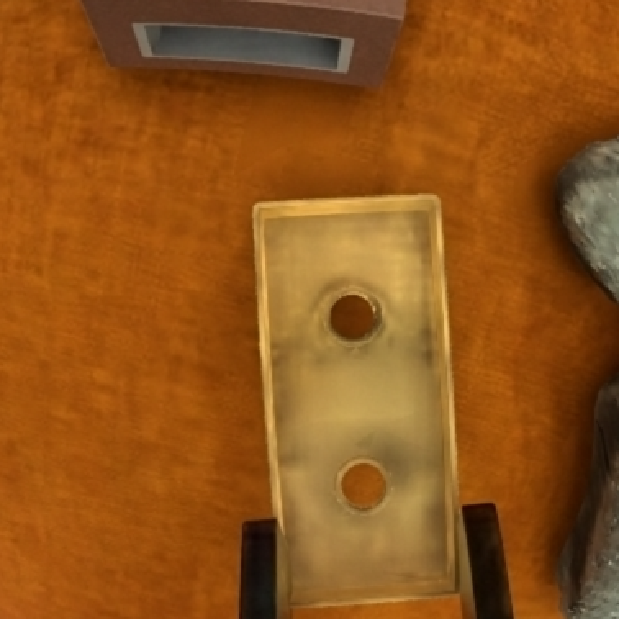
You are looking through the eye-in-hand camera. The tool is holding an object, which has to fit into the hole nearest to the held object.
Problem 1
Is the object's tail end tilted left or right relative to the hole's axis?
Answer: Right
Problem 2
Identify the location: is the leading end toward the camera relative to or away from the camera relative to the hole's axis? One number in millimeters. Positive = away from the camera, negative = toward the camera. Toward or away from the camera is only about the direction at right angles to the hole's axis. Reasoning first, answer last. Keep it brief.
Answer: Leading end at [346, 202], hole at [242, 45]
Gap along the axis ≈ 32.6 mm
Pushed straight in, it lands at [360, 79]
Its miss has a component of 18.4 px away from the camera
Scale that way ≈ 2.31 px/mm
Offset = 18.4 / 2.31 = 8.0 mm
Final answer: 8.0
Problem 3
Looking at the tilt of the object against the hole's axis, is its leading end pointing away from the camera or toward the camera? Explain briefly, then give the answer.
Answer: If it were straight, the object would be seen about 69° from end-on
It's seen about 73° from end-on
Its tail end leans 73 - 69 = 4° away from the camera, so its leading end points toward the camera
Final answer: Toward
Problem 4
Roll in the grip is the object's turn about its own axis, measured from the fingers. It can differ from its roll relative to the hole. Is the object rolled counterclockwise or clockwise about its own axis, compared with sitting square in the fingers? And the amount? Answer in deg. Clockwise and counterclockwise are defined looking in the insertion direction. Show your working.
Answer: Across its leading end, its midline runs from [254, 208] to [436, 200]
Square in the fingers, that would run from [255, 210] to [437, 198]
So it's rolled about 3° clockwise
Final answer: Clockwise, 3°
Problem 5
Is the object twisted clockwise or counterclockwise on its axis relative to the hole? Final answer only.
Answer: Counterclockwise
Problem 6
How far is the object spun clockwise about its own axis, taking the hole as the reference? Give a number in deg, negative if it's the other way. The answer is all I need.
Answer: -4
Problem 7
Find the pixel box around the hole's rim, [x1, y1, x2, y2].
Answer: [143, 24, 342, 70]
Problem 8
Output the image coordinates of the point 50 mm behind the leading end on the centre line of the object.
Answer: [359, 431]
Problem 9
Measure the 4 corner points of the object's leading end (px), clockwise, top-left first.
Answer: [252, 202], [439, 193], [432, 206], [257, 214]
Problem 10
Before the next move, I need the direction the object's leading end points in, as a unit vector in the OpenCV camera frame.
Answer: [-0.06, -1.00, -0.07]
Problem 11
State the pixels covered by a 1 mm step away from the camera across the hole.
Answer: 2.4
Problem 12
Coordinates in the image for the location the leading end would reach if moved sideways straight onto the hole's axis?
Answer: [216, 173]
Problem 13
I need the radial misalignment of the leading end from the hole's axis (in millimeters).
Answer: 29.1 mm
